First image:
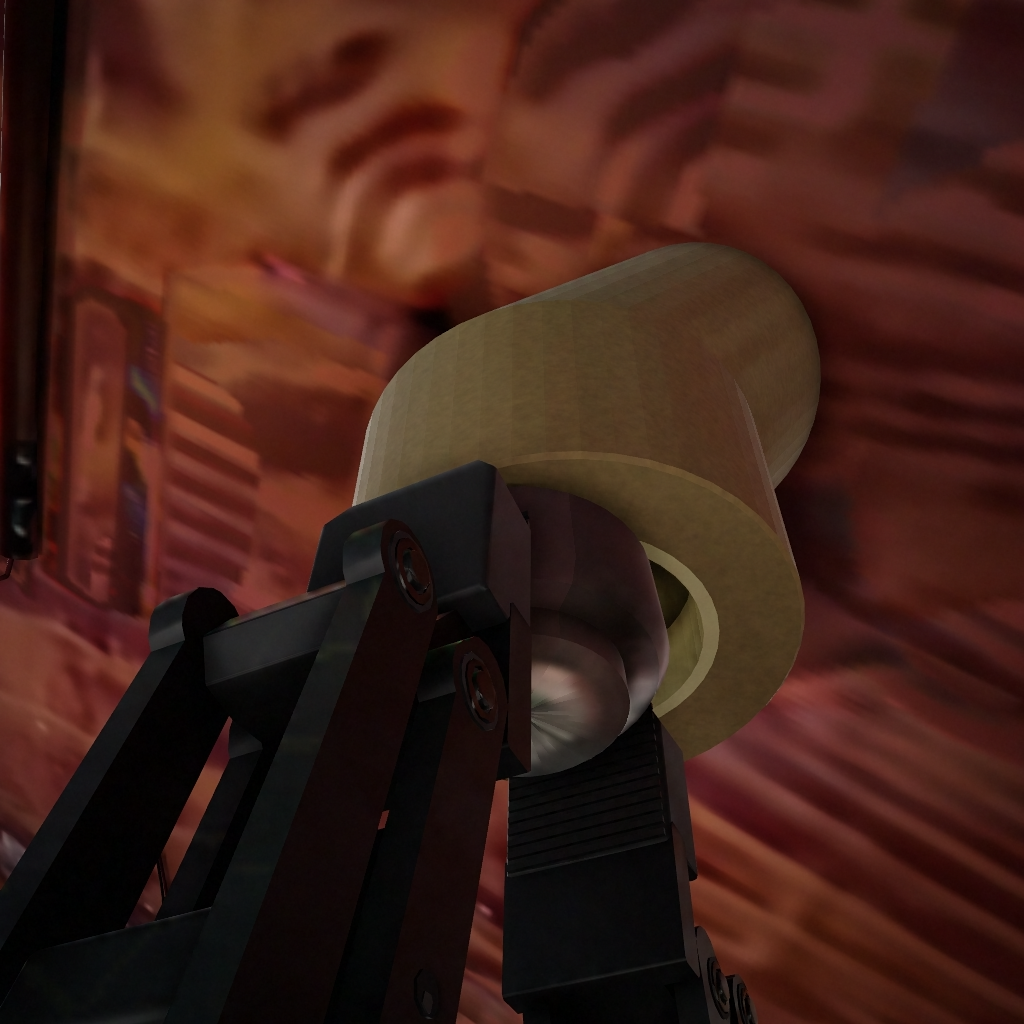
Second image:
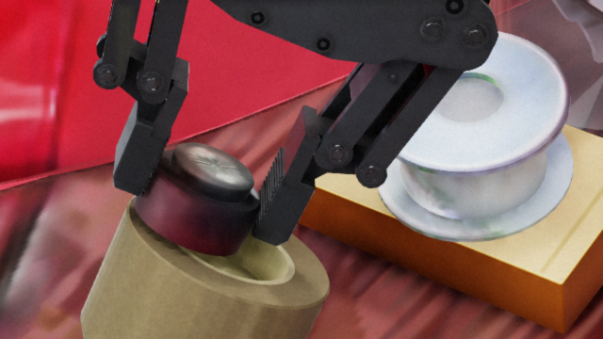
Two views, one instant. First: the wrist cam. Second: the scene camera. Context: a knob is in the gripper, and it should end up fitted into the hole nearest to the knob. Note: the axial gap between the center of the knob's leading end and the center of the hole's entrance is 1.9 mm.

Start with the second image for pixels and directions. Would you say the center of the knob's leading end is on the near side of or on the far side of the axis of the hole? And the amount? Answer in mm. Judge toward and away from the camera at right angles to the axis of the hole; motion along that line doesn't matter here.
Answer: 2.6 mm to the near side

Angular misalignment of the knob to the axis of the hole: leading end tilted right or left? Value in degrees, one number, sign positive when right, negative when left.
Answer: -1

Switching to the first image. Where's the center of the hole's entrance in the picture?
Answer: (567, 644)

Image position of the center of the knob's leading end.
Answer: (519, 589)

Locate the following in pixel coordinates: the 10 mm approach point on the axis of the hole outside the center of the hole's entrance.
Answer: (570, 711)

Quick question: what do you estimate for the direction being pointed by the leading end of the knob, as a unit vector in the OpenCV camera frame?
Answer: [0.00, -0.65, 0.76]

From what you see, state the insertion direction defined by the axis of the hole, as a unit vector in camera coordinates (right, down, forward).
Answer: [0.01, -0.63, 0.77]

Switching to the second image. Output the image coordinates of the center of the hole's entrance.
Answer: (229, 245)

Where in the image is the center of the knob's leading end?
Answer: (187, 223)

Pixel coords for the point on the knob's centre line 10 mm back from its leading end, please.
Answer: (203, 189)

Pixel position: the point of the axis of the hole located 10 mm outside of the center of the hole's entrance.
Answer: (245, 211)

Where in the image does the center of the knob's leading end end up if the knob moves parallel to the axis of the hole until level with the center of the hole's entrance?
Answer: (184, 229)

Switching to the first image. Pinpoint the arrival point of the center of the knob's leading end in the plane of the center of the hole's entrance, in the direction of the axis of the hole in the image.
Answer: (519, 577)

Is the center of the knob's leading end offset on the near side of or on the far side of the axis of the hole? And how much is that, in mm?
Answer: 10.6 mm to the near side

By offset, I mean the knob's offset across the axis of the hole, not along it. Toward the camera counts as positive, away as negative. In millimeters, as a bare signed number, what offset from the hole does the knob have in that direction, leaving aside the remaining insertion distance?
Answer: 10.6
